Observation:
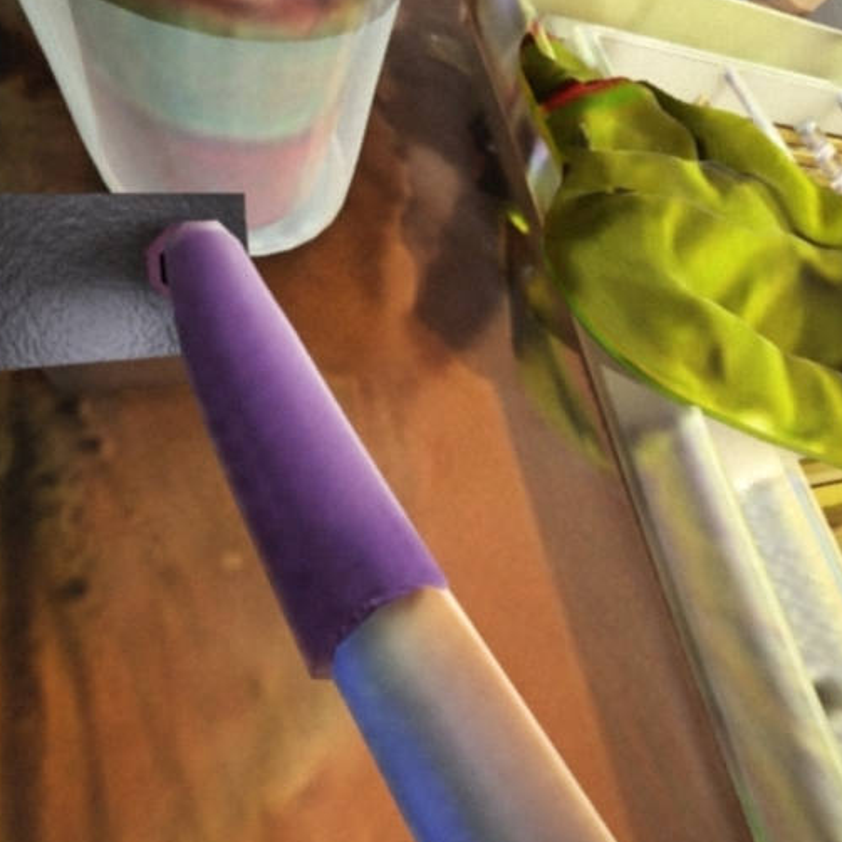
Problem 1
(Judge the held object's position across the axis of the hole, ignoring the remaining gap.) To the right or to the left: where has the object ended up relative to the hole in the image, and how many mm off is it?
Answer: To the right, 3 mm

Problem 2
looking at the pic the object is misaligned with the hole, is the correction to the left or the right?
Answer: to the left

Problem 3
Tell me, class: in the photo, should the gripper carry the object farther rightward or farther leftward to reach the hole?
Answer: It should carry it farther leftward.

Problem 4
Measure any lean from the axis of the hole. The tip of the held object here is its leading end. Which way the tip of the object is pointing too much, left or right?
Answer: It points too much to the left.

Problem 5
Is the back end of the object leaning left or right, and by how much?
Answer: Right, 7°

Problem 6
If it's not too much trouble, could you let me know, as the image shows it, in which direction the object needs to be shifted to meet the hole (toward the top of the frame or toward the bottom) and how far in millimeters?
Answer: Toward the bottom of the frame, 1 mm

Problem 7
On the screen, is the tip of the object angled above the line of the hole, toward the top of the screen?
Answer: Yes

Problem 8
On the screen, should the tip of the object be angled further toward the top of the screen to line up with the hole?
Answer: No
